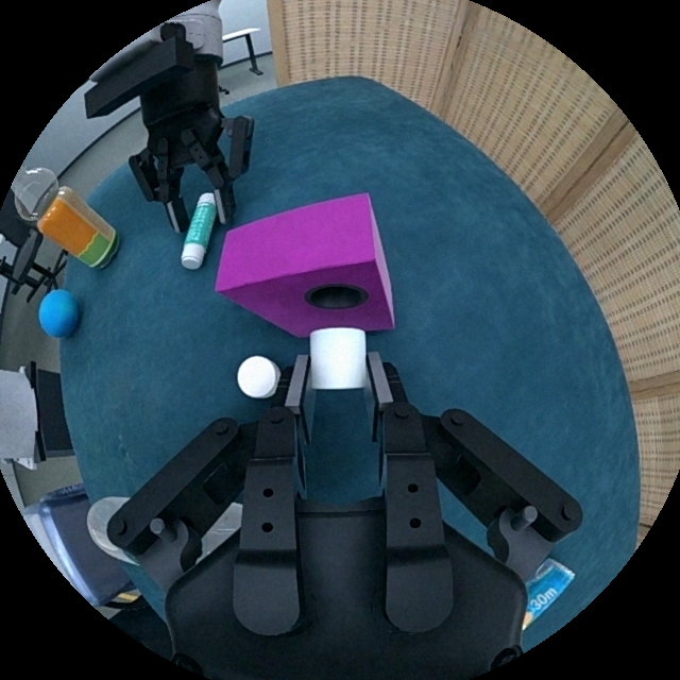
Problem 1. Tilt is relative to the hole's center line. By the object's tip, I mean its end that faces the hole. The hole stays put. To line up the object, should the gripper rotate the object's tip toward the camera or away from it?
Rotate the tip 4° away from the camera.
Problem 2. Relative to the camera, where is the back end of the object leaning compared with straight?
Away from the camera
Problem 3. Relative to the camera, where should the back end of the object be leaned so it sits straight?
Toward the camera
